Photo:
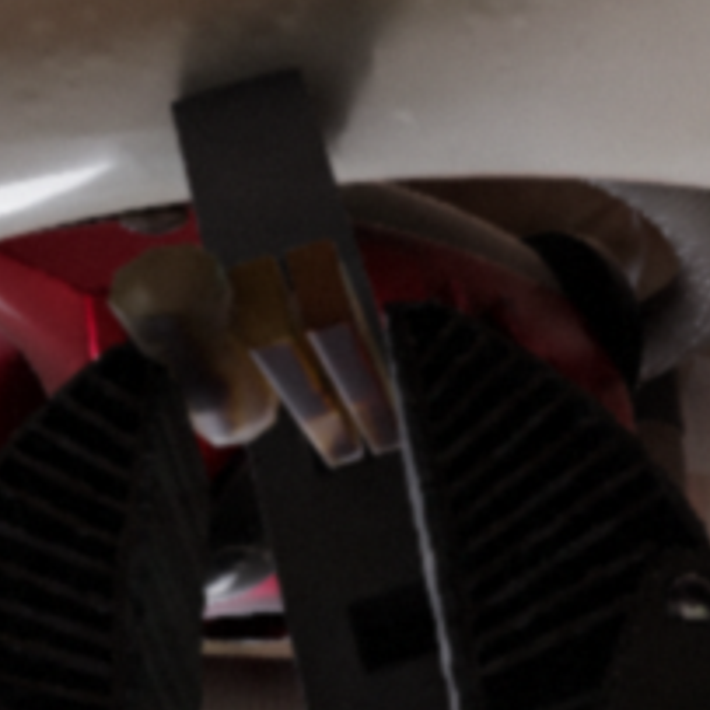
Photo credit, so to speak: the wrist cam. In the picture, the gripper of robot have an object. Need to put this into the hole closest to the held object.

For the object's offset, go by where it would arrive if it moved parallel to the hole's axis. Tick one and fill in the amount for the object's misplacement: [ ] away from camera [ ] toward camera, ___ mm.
Toward camera, 10.4 mm
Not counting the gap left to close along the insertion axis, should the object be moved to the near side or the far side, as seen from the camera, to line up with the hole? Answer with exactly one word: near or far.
far
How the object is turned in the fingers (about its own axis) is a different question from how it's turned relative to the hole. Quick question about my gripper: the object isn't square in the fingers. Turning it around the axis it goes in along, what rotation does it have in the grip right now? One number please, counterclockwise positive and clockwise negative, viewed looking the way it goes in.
7°
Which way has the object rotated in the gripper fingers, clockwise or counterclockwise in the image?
Counterclockwise
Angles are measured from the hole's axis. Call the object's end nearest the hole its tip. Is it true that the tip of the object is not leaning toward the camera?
Yes
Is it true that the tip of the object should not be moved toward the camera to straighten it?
No
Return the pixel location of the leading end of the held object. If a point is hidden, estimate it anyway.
(360, 425)
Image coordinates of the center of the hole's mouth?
(344, 434)
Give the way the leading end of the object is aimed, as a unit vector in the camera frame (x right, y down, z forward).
[0.11, 0.31, 0.94]
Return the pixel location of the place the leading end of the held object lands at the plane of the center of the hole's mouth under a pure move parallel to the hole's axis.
(380, 480)
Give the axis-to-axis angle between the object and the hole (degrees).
17°
